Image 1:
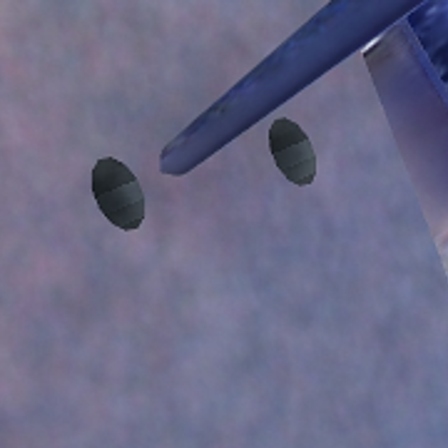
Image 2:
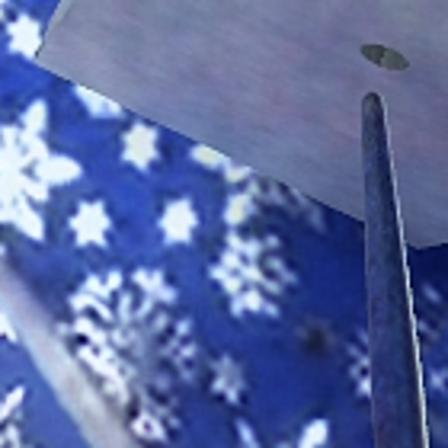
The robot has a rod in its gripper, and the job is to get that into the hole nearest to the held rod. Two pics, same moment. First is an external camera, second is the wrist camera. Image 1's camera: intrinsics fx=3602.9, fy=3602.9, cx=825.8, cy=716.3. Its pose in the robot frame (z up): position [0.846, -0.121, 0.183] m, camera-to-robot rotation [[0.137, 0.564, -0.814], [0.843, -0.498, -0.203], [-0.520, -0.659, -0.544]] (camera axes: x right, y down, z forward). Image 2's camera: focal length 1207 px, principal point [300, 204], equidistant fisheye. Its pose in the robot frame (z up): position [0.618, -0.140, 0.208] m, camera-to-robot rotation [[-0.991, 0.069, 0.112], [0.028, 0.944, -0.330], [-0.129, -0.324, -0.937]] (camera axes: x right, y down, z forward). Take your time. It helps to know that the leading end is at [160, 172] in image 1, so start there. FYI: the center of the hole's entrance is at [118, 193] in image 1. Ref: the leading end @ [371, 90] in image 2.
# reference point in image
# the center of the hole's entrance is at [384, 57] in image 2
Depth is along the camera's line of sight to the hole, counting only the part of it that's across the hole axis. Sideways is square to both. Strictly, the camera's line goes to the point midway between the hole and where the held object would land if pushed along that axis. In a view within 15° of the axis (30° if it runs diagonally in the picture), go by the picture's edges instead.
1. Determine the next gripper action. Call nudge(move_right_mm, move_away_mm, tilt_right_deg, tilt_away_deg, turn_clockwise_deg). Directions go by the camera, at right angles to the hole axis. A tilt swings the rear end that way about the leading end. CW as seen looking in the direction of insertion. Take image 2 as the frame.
nudge(0.1, 0.2, -22, 10, 0)
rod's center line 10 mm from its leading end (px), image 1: [273, 81]
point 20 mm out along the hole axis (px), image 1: [346, 94]
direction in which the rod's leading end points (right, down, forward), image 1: [-0.79, 0.57, 0.22]
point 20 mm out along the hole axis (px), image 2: [316, 238]
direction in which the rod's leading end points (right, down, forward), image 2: [-0.05, -0.91, 0.41]
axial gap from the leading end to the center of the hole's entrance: 4.0 mm
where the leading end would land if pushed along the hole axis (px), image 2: [384, 56]
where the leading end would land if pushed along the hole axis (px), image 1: [116, 191]
